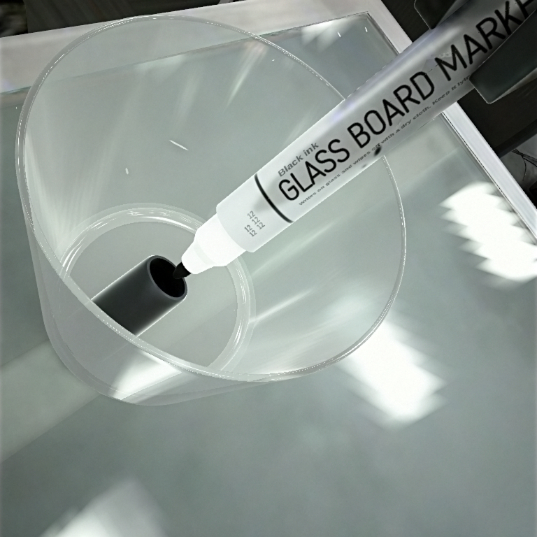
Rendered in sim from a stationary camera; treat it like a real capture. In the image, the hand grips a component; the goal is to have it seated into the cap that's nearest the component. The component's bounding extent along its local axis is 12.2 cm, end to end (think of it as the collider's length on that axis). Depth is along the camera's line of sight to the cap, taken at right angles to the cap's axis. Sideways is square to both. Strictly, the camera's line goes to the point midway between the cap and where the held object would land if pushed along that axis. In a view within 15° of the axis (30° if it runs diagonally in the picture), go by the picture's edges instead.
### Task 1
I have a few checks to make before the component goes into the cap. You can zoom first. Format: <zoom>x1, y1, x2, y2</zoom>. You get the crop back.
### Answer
<zoom>110, 200, 250, 340</zoom>
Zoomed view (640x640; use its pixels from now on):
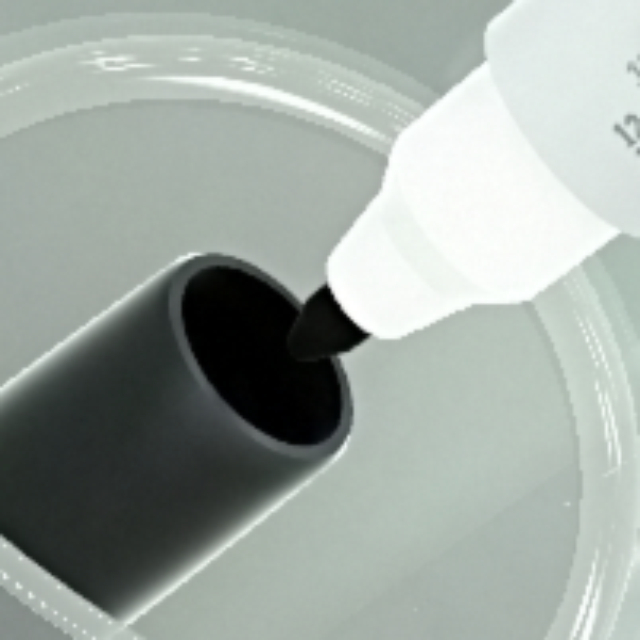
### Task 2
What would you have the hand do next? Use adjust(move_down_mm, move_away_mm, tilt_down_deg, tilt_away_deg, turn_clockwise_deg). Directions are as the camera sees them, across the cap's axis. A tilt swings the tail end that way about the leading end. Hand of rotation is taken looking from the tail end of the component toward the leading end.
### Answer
adjust(-1.0, 1.5, 1, -1, 0)
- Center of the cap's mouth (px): [264, 355]
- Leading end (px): [293, 352]
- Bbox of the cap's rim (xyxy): [181, 265, 342, 446]
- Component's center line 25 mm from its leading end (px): [589, 119]
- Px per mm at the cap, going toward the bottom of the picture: 15.9
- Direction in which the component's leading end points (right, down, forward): [-0.76, 0.55, 0.34]
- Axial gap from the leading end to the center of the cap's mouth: 2.8 mm
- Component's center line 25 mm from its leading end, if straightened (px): [592, 126]
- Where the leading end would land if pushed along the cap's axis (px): [263, 375]
